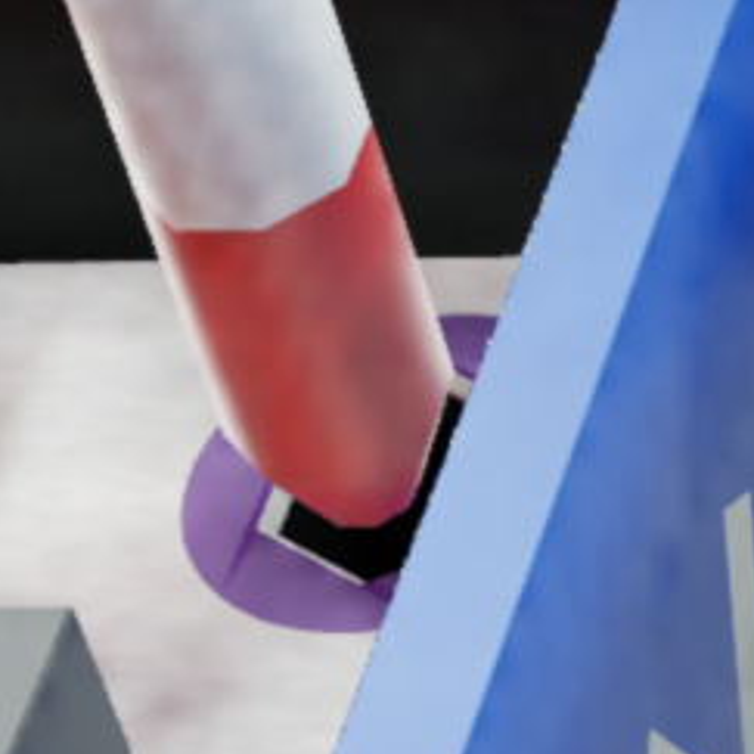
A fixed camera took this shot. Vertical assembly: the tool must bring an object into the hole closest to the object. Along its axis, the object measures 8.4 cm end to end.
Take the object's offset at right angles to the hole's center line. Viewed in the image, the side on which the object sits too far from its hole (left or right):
Left
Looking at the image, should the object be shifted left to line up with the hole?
No
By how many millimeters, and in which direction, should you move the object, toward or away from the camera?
5.1 mm away from the camera
